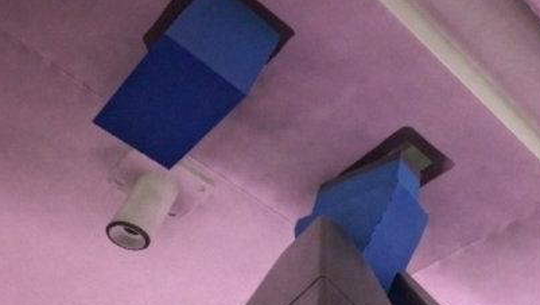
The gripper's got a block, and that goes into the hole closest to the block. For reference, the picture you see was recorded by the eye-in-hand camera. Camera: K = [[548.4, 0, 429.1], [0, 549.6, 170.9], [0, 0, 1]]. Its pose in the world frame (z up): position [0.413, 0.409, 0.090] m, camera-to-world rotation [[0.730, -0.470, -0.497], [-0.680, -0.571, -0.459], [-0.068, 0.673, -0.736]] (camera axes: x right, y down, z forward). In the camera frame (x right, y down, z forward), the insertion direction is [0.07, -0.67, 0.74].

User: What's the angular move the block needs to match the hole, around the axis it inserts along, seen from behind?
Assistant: 12 degrees counterclockwise

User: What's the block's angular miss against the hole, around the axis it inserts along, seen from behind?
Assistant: 12 degrees clockwise

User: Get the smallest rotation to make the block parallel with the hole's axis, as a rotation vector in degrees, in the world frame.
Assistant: [0, 0, 0]

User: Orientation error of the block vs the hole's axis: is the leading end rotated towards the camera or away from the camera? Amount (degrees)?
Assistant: 0°

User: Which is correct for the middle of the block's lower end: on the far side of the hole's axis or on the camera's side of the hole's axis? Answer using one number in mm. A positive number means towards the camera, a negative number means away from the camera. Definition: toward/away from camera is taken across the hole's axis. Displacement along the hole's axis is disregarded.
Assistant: 0

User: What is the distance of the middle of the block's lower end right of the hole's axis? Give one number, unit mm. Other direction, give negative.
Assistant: -3

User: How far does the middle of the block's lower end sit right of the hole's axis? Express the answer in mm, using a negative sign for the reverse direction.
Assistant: -3

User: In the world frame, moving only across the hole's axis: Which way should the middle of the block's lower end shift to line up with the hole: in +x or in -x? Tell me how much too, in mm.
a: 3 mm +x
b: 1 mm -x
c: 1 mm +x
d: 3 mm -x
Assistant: c

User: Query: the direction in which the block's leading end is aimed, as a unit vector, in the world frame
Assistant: [0.00, 0.01, -1.00]

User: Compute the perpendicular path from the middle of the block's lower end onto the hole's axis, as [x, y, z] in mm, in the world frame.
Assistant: [1.3, -2.3, 0.0]

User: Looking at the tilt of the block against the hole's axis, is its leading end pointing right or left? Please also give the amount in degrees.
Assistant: 0°

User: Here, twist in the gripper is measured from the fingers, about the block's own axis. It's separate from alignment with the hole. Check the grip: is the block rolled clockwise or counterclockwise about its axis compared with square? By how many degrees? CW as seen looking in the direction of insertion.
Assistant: 13° clockwise

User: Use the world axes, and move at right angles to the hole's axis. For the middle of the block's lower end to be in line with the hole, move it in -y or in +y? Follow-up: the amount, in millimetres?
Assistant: 2 mm -y
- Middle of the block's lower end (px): [369, 179]
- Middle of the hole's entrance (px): [384, 177]
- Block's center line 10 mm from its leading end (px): [361, 219]
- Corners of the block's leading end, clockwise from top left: [319, 184], [401, 149], [421, 174], [340, 206]
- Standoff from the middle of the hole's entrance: 1 mm
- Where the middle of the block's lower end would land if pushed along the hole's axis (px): [370, 173]
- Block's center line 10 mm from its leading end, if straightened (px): [361, 219]
